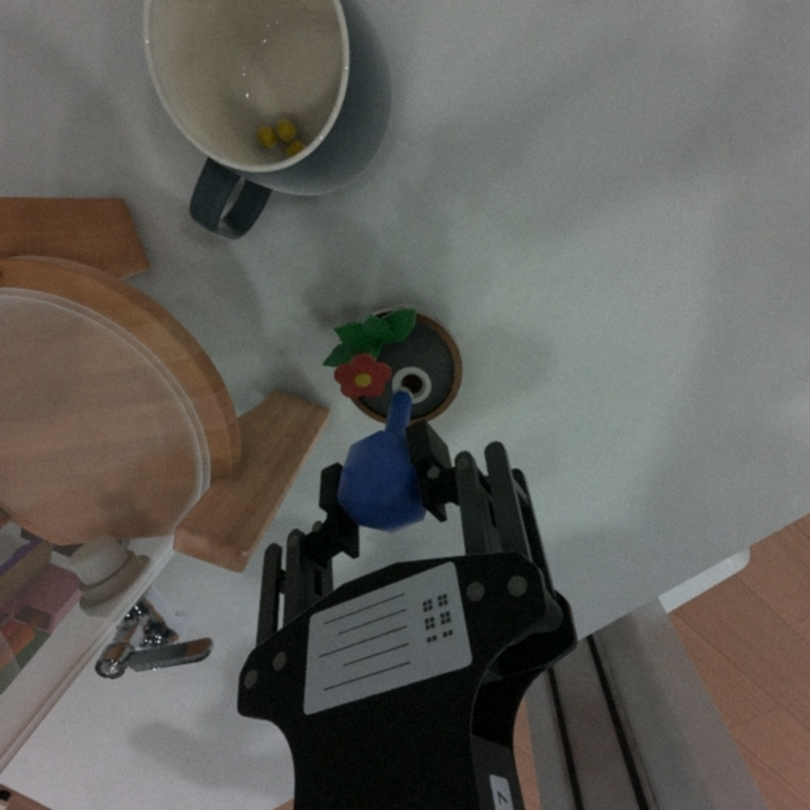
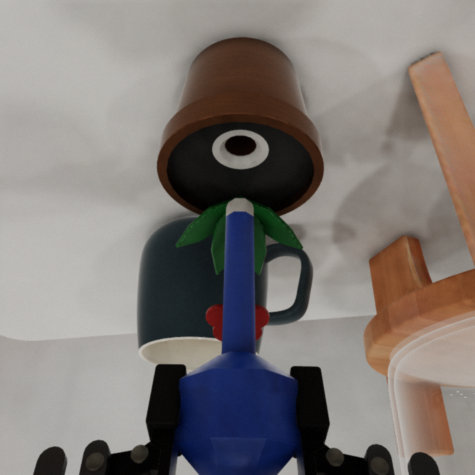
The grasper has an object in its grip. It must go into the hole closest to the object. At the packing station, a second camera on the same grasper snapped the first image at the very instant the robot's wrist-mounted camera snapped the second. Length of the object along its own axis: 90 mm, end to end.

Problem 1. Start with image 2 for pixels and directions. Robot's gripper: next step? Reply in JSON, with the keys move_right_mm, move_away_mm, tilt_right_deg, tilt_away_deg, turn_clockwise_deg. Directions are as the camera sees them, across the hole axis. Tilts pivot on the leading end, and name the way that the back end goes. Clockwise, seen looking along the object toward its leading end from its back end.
{"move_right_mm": -0.2, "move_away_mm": -5.0, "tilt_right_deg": -1, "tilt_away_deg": 3, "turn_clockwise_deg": 0}
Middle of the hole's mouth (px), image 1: (411, 385)
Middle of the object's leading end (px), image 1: (402, 394)
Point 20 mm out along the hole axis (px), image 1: (408, 399)
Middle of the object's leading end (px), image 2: (239, 204)
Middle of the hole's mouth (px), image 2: (240, 150)
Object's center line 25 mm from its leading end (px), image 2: (239, 262)
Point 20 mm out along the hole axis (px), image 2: (239, 191)
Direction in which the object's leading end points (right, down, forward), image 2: [0.01, -0.82, 0.57]
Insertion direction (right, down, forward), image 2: [0.02, -0.85, 0.52]
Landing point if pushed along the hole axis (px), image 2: (240, 159)
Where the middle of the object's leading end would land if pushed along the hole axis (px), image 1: (406, 378)
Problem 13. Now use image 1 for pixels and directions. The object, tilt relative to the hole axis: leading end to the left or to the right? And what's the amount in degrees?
2 degrees left
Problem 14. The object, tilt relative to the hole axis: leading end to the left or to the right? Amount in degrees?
2 degrees left
